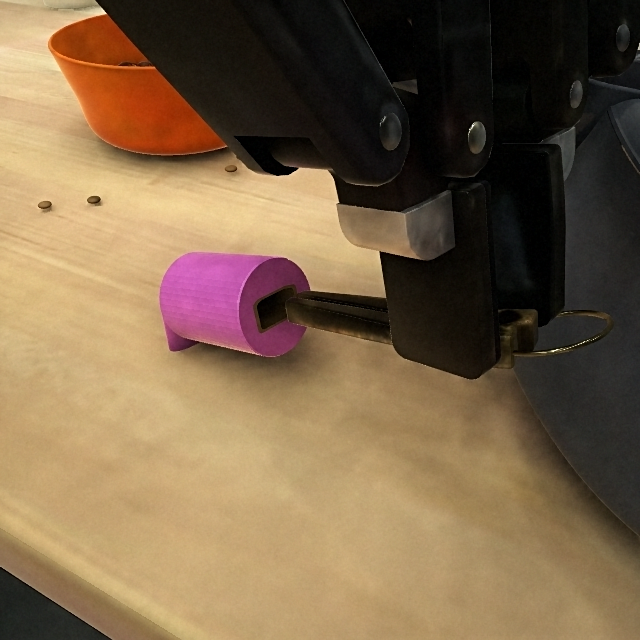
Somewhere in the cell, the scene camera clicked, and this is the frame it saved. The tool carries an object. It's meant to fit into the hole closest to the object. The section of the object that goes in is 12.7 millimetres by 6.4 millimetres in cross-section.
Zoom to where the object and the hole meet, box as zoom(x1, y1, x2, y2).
zoom(230, 220, 430, 420)
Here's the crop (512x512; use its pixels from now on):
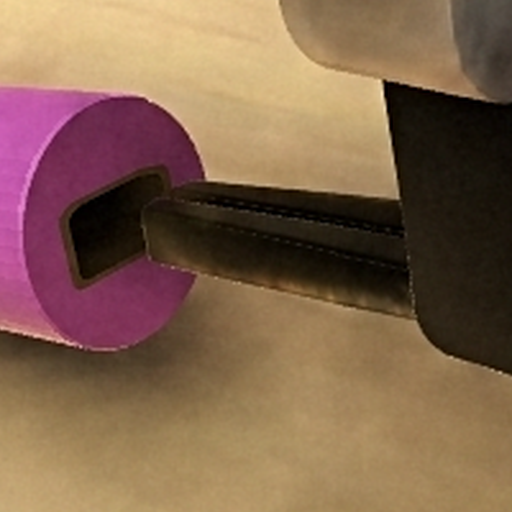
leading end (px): (165, 218)
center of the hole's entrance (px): (121, 223)
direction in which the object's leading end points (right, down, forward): [-0.73, -0.12, 0.67]
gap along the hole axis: 9 mm
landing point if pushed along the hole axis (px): (108, 210)
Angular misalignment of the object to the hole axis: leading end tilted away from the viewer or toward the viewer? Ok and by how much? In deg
0 degrees
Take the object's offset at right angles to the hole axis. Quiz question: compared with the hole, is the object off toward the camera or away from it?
Toward it
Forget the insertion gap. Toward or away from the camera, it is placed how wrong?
Too much toward the camera
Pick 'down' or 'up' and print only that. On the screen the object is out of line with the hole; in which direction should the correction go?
down
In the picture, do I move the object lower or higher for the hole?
Move it lower in the picture.
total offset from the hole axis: 2 mm
